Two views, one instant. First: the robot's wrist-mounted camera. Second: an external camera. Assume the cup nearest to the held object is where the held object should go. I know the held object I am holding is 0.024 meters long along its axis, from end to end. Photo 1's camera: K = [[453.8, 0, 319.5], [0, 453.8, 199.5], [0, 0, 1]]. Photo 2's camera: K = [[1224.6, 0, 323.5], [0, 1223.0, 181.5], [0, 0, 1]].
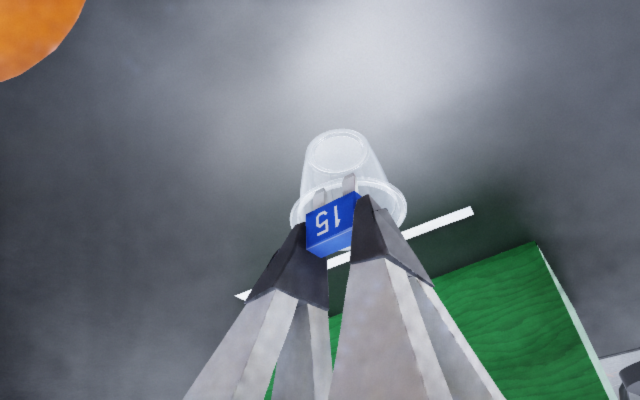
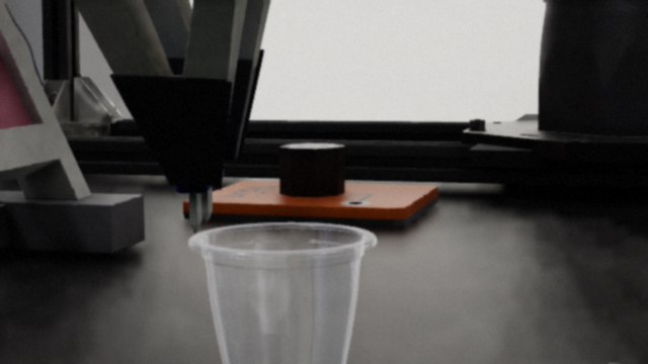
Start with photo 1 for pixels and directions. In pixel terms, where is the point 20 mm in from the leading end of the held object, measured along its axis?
(337, 233)

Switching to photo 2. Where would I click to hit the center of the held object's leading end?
(201, 226)

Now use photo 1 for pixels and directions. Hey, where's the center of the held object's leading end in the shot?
(334, 182)

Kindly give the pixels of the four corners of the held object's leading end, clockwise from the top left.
(313, 190), (352, 170), (355, 173), (316, 192)

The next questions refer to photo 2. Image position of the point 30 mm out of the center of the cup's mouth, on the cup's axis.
(281, 106)

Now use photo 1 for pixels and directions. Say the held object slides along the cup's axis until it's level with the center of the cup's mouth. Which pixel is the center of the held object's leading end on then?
(333, 180)

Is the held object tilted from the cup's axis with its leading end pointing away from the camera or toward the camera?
Toward

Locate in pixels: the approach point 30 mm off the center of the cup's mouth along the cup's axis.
(360, 292)

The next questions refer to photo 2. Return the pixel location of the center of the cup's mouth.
(282, 236)

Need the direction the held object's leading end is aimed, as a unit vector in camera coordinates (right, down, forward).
[0.02, 0.98, 0.19]

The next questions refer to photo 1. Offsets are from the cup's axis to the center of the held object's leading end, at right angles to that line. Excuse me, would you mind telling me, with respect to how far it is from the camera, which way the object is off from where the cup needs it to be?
Too near the camera

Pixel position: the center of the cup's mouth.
(348, 219)

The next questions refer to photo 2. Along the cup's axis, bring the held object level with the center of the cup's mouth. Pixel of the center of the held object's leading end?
(202, 228)

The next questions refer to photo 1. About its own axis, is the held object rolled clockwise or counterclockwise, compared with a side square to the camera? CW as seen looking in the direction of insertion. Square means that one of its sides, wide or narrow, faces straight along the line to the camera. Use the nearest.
Counterclockwise

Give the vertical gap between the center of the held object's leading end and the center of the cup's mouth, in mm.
1 mm

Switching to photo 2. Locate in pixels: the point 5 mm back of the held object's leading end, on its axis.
(201, 206)
